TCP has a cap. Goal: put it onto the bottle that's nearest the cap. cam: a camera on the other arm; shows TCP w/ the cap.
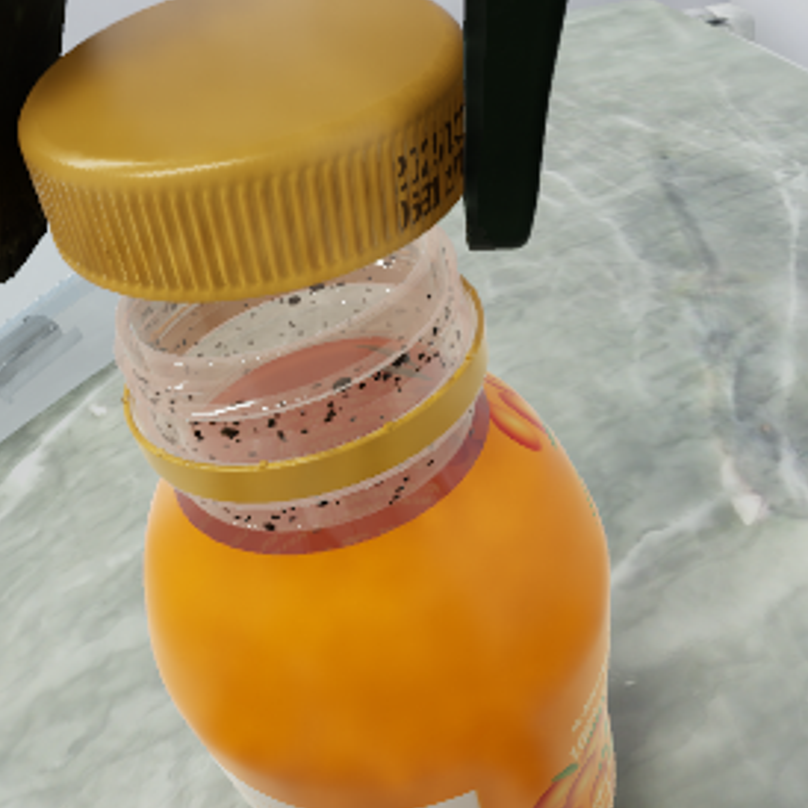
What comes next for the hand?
Swing the cap's top 4 degrees to the left and 9 degrees away from the viewer, pivoting on its lower end. Move the cap 2 mm to the left and 1 mm away from the viewer. Then push it straight on.
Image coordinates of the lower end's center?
[258, 167]
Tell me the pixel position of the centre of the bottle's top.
[272, 263]
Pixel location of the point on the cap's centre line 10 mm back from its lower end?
[240, 78]
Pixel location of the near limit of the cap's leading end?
[295, 291]
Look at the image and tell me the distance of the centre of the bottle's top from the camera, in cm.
10.0 cm
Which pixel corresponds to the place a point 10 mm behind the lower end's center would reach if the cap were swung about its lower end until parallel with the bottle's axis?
[230, 75]
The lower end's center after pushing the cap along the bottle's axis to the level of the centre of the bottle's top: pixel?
[288, 263]
